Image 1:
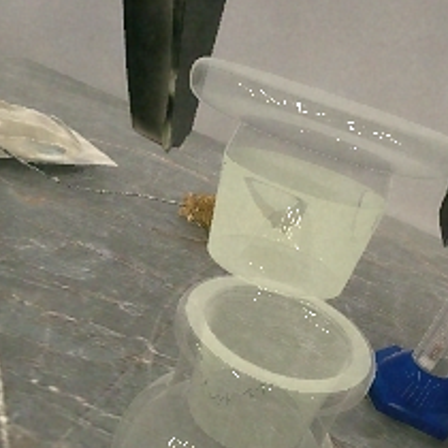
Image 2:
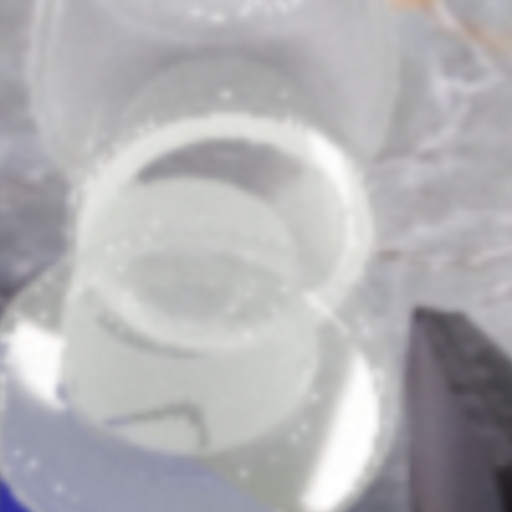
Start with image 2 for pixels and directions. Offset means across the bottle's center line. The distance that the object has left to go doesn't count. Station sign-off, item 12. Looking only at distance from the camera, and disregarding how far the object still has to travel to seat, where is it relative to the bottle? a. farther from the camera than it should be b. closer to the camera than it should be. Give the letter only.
b
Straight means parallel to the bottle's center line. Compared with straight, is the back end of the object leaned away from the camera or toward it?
Toward the camera
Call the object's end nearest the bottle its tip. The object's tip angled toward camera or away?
away
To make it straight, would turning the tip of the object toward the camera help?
Yes
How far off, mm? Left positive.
4.1 mm
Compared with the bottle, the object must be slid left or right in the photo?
Right
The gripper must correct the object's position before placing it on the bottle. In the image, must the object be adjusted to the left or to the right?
To the right
